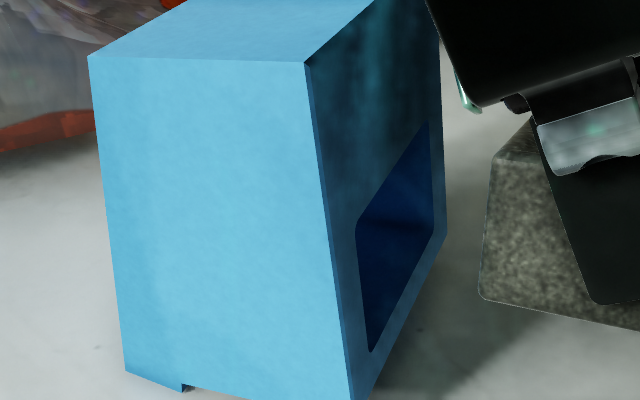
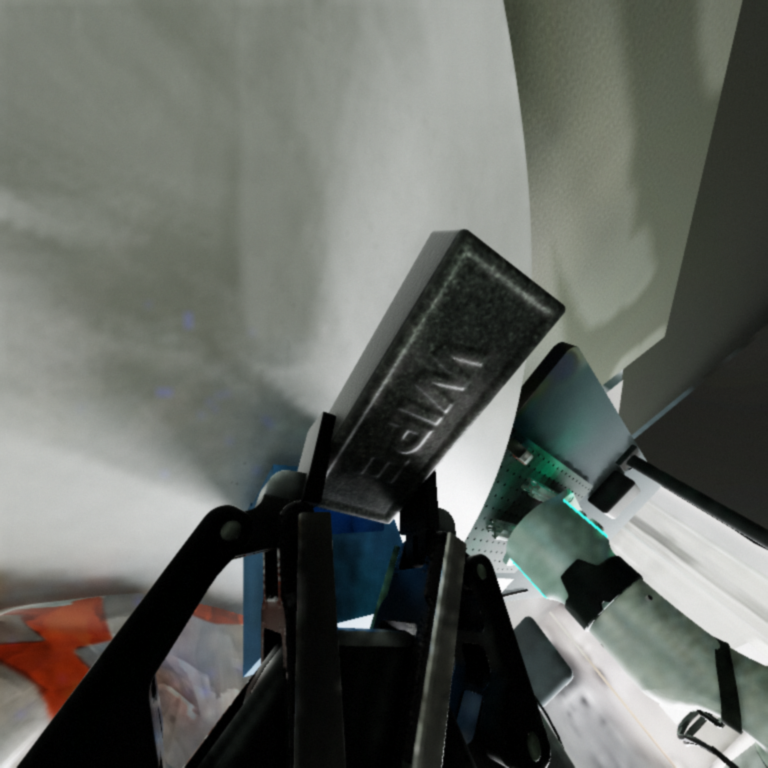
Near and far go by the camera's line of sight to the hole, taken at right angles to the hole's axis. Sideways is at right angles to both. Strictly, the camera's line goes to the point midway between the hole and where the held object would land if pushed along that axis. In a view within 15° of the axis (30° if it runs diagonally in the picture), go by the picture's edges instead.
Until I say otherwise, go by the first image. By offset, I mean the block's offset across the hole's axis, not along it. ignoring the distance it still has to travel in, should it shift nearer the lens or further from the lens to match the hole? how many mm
nearer the lens, 6 mm
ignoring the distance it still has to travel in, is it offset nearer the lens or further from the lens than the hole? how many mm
further from the lens, 6 mm
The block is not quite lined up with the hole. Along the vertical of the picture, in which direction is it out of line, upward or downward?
Upward
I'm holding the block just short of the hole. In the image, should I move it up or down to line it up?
down
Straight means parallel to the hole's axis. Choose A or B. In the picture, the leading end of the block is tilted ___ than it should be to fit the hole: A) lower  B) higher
B
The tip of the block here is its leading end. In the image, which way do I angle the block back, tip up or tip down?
Tip down
